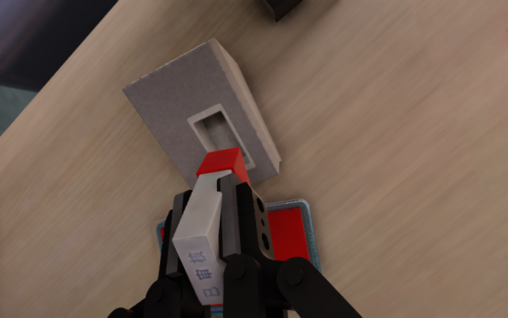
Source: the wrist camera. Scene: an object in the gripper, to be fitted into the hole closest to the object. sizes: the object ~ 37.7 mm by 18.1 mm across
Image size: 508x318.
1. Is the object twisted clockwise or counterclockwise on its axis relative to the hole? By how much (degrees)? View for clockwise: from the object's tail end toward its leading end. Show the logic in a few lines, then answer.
Across its leading end, its midline runs from (216, 182) to (248, 177)
Matched to the hole, that would run from (218, 185) to (247, 174)
So it's rolled about 13° clockwise
So: 13 deg clockwise
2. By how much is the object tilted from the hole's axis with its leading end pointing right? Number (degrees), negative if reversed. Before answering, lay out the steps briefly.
Leading end at (232, 180)
50 mm back along its center line: (212, 244)
If it were straight, that would be at (215, 247)
The difference has a component of 3.9 px left
At about 2.5 px/mm, that's 3.9 / 2.5 = 1.6 mm
Its tail end leans asin(1.6 / 50) = 2° that way, so its leading end points right
So: 2
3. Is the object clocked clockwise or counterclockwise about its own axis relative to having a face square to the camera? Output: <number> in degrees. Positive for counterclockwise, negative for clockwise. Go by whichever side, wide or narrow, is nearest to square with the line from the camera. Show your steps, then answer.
Across its leading end, its midline runs from (216, 182) to (248, 177)
Square to the camera, that would run from (216, 175) to (248, 185)
So it's rolled about 30° counterclockwise
So: 30
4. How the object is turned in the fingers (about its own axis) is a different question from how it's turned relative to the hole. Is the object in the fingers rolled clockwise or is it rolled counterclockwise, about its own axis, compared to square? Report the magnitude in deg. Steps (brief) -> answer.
Across its leading end, its midline runs from (216, 182) to (248, 177)
Square in the fingers, that would run from (218, 185) to (247, 174)
So it's rolled about 12° clockwise
So: 12 deg clockwise
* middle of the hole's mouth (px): (222, 143)
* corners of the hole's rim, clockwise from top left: (192, 123), (220, 110), (250, 162), (224, 173)
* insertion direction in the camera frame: [0.08, -0.48, 0.87]
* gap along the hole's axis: 34.1 mm
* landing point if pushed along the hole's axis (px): (239, 151)
